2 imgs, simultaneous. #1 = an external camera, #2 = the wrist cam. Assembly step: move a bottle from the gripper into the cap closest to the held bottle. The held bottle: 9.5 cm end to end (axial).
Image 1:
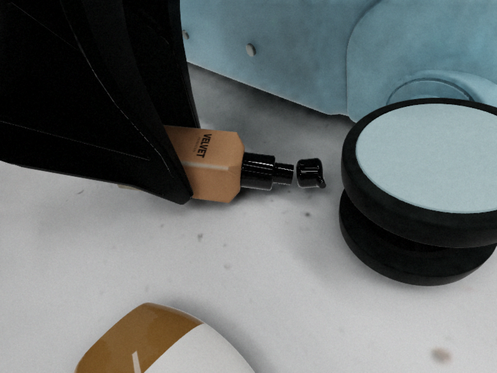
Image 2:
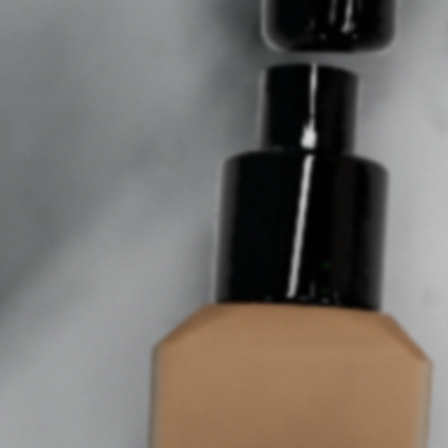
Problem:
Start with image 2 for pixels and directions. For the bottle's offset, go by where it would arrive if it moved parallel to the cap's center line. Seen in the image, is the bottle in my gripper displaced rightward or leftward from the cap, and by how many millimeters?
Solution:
Leftward, 2 mm
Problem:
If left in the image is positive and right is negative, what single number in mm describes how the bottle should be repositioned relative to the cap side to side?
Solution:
-2 mm
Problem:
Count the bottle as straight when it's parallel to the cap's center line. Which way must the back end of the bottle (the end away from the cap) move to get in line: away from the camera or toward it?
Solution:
Away from the camera
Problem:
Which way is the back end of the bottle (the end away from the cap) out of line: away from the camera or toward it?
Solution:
Toward it
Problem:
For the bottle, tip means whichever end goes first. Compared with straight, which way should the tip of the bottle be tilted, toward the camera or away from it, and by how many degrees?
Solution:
Toward the camera, 16.1°
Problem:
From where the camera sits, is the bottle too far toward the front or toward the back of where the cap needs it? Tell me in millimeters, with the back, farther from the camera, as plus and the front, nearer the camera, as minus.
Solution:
+2 mm
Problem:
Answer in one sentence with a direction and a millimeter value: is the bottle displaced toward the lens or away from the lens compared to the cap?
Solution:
It is displaced 2 mm away from the lens.
